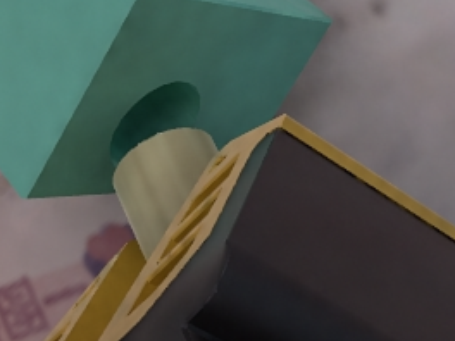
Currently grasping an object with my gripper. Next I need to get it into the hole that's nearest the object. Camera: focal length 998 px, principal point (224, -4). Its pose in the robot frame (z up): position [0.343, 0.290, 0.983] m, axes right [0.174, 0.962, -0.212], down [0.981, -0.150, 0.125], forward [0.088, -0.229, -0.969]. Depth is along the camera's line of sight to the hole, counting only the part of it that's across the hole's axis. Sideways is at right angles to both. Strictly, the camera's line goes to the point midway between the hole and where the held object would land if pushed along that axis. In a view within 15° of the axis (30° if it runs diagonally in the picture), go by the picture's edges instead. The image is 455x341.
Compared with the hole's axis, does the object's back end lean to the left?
yes
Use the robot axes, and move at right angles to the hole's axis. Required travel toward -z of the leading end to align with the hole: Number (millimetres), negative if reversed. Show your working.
Move to the right ≈ 3.3 mm, along [-0.53, 0.76, -0.38]
Move further from the camera ≈ 0.4 mm, along [0.62, 0.04, -0.79]
z: 3.3 × -0.38 + 0.4 × -0.79 = -1.6 mm
So: 1.6
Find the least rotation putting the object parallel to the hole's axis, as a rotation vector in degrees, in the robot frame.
[-10, 0, 11]
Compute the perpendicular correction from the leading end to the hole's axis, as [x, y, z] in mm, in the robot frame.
[-1.5, 2.5, -1.6]
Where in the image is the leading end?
(162, 161)
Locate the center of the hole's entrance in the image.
(156, 126)
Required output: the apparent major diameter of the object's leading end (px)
109 px
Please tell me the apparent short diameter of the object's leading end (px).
55 px
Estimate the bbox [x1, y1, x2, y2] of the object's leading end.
[111, 125, 212, 195]
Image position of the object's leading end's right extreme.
(209, 133)
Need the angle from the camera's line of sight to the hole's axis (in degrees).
58°
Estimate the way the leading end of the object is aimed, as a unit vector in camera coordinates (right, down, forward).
[-0.41, -0.68, 0.60]
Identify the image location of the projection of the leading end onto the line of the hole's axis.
(177, 149)
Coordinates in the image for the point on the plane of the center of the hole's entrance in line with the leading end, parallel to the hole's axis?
(141, 138)
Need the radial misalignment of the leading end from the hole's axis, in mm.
3.3 mm
